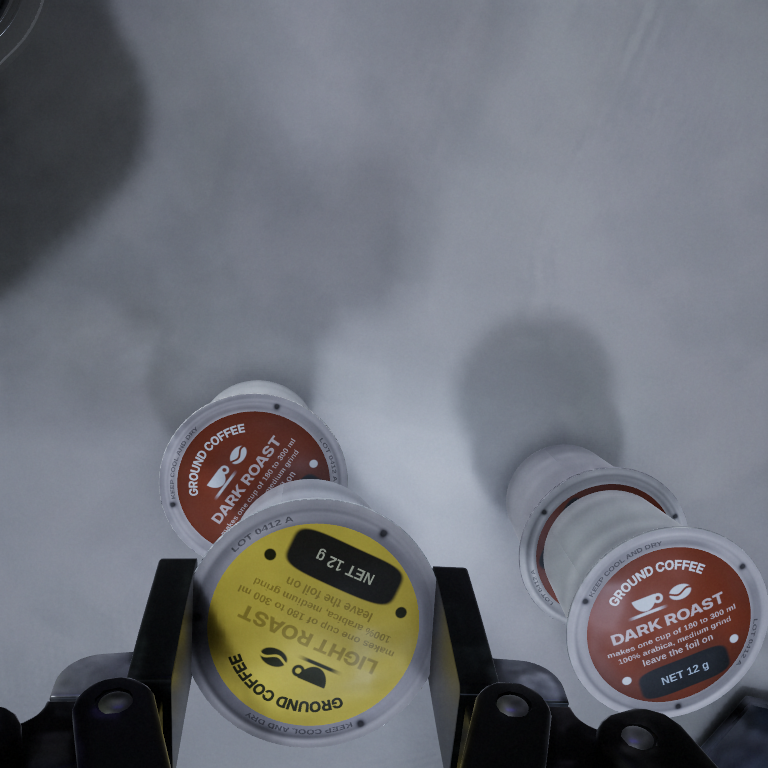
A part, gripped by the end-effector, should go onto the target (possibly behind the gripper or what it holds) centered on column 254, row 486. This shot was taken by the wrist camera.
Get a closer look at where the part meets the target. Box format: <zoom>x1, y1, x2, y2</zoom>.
<zoom>70, 310, 500, 740</zoom>
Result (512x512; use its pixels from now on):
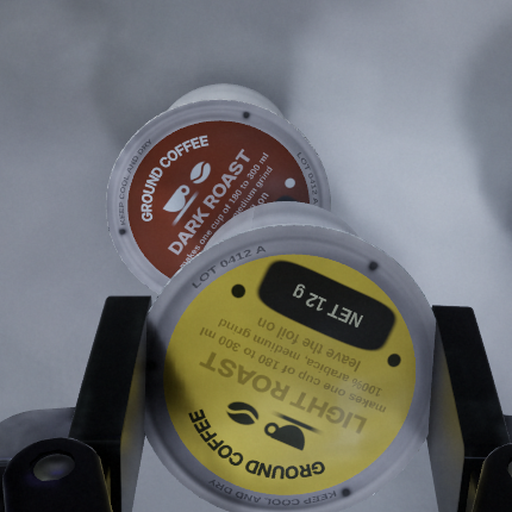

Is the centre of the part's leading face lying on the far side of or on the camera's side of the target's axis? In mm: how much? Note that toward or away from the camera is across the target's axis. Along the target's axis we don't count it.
6.8 mm to the far side
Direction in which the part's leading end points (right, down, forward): [-0.10, -0.13, 0.99]
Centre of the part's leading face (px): (284, 288)

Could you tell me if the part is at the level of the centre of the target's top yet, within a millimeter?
No

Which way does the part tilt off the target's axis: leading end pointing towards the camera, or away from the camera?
Away
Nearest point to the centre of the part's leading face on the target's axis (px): (216, 258)
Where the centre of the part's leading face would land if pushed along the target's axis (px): (281, 237)
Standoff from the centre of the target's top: 28.4 mm
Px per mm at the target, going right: 4.5
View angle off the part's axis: 18 deg

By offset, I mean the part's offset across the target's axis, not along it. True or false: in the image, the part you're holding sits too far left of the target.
False

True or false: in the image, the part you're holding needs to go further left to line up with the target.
True
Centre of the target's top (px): (220, 210)
